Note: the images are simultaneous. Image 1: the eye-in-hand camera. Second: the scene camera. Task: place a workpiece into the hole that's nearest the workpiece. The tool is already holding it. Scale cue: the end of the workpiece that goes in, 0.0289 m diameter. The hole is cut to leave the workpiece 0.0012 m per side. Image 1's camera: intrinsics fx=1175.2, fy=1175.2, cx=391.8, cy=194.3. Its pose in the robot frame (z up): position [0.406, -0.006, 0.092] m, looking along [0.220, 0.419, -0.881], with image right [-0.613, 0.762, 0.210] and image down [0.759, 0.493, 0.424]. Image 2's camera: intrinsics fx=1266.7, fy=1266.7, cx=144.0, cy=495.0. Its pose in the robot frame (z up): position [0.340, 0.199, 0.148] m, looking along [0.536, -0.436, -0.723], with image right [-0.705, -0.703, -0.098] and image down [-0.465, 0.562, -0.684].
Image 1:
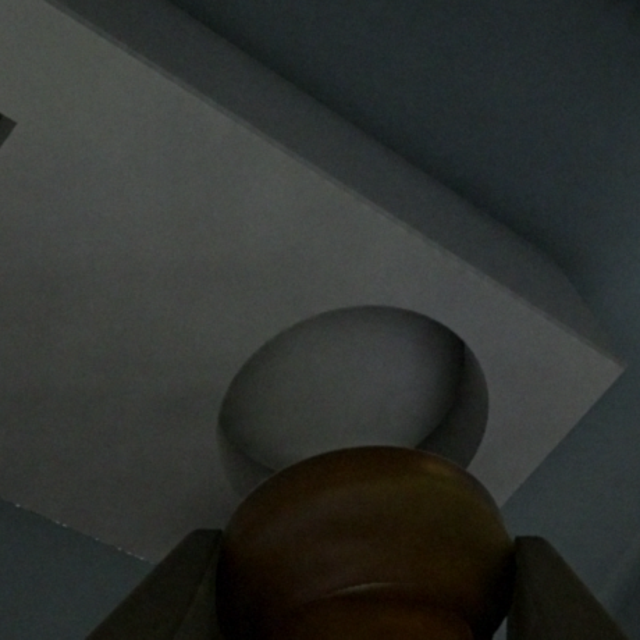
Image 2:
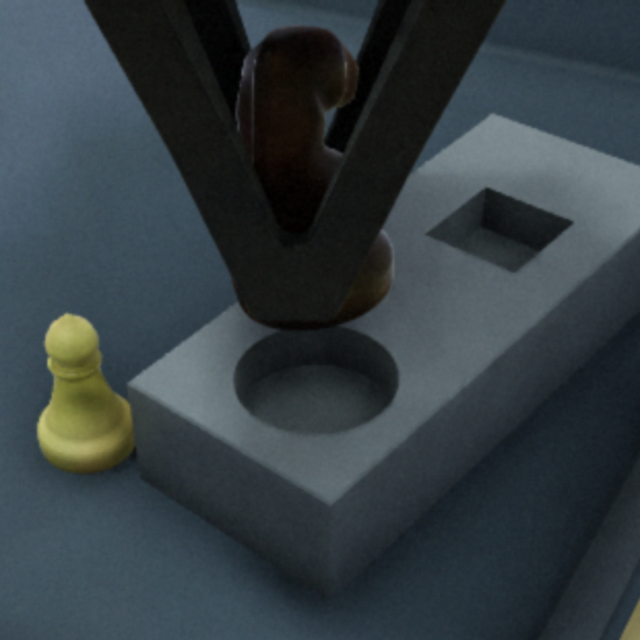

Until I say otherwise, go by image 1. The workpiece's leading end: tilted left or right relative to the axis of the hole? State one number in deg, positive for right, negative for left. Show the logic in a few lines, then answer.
Leading end at [361, 544]
10 mm back along its center line: [372, 631]
If it were straight, that would be at [382, 620]
The difference has a component of 12.5 px left
At about 11.09 px/mm, that's 12.5 / 11.09 = 1.1 mm
Its back end leans asin(1.1 / 10) = 6° that way, so its leading end points right
So: +6

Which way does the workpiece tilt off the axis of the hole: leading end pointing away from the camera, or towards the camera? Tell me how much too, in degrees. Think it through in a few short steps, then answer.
If it were straight, the workpiece would be seen about 43° from end-on
It's seen about 50° from end-on
Its back end leans 50 - 43 = 7° away from the camera, so its leading end points towards the camera
So: Towards, 7 degrees

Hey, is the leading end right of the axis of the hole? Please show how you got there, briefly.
Leading end at [361, 544], hole at [355, 425]
Gap along the axis ≈ 18.8 mm
Pushed straight in, it lands at [330, 429]
Its miss has a component of 25.5 px left
Scale that way ≈ 8.94 px/mm
Offset = 25.5 / 8.94 = 2.9 mm
So: No

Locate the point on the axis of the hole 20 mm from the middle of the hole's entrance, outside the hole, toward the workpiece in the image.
[392, 547]

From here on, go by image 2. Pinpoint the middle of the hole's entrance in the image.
[315, 377]

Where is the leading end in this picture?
[315, 288]

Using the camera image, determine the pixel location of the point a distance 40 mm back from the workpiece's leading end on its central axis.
[282, 77]

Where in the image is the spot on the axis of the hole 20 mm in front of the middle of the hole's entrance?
[315, 293]

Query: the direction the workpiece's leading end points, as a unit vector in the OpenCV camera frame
[0.22, 0.74, 0.64]

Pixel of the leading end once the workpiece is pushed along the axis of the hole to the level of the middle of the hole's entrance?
[315, 367]

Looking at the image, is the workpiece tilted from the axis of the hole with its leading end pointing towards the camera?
Yes
